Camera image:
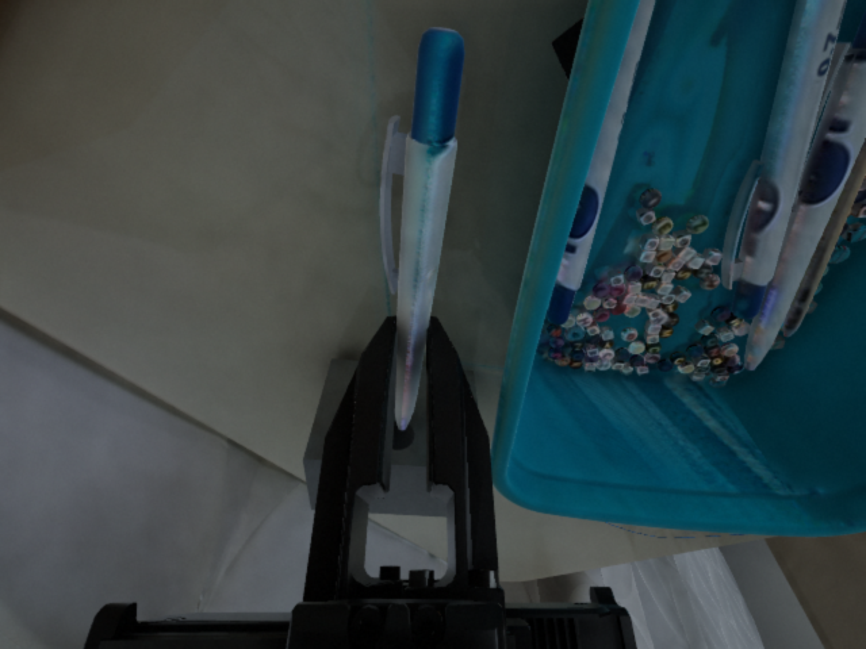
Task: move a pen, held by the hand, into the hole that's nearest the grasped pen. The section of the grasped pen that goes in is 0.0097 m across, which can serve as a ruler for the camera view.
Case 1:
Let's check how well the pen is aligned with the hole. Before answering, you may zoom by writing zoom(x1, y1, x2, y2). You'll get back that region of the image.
zoom(290, 360, 430, 500)
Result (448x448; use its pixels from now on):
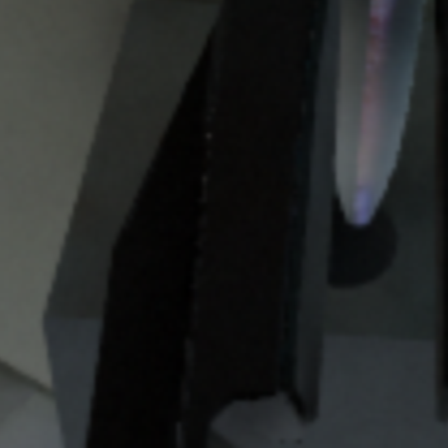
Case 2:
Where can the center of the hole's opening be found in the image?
(344, 239)
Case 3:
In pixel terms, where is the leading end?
(358, 215)
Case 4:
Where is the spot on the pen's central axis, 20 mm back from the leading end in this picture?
(366, 137)
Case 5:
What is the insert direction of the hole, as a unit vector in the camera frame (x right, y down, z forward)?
[-0.12, 0.76, 0.63]
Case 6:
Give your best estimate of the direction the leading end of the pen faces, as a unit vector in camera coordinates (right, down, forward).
[-0.11, 0.70, 0.71]
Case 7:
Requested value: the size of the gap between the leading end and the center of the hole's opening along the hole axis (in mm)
2.2
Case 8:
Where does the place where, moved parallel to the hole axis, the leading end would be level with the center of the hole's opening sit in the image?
(357, 224)
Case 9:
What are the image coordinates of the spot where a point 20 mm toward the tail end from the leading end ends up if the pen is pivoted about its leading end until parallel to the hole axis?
(369, 124)
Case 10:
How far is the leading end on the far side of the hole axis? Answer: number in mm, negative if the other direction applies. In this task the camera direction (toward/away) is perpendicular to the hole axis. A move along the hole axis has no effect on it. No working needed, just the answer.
2.7
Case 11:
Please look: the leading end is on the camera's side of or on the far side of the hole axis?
Far side
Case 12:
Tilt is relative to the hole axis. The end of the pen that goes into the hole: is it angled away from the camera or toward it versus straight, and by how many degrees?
Away from the camera, 6°
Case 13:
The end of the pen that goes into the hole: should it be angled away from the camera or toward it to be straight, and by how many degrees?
Toward the camera, 6°
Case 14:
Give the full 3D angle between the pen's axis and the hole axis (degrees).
6
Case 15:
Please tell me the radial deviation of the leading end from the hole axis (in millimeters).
3.1
